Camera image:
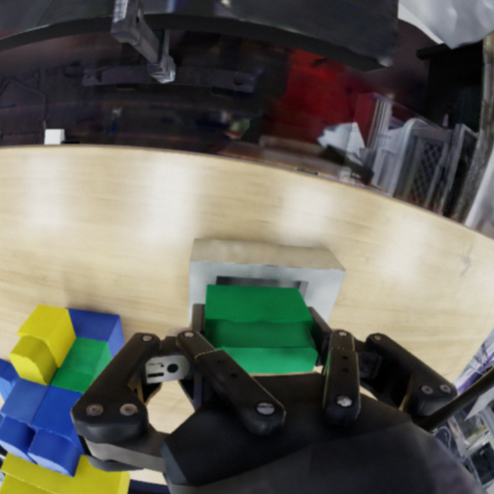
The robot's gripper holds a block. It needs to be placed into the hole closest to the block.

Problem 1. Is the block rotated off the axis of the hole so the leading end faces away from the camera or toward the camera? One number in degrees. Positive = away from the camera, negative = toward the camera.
3
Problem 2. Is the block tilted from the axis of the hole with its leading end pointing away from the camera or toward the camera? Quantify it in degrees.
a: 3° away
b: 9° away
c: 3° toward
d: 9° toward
a
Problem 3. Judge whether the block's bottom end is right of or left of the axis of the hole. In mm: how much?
left, 7.5 mm
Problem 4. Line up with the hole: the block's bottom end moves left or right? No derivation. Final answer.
right
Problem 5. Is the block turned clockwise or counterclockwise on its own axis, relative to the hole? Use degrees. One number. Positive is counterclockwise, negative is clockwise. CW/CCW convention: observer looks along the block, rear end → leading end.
1
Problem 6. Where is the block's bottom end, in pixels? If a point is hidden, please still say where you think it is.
(251, 305)
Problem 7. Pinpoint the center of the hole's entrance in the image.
(260, 298)
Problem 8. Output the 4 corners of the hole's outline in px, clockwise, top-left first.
(216, 275), (309, 281), (298, 318), (213, 315)
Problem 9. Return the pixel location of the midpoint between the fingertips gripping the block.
(253, 317)
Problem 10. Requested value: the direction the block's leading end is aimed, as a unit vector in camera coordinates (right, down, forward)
[0.01, -0.42, 0.91]
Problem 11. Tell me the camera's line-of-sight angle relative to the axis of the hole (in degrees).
37°
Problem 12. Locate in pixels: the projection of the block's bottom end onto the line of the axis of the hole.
(261, 304)
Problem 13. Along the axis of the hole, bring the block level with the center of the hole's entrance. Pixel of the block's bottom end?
(250, 299)
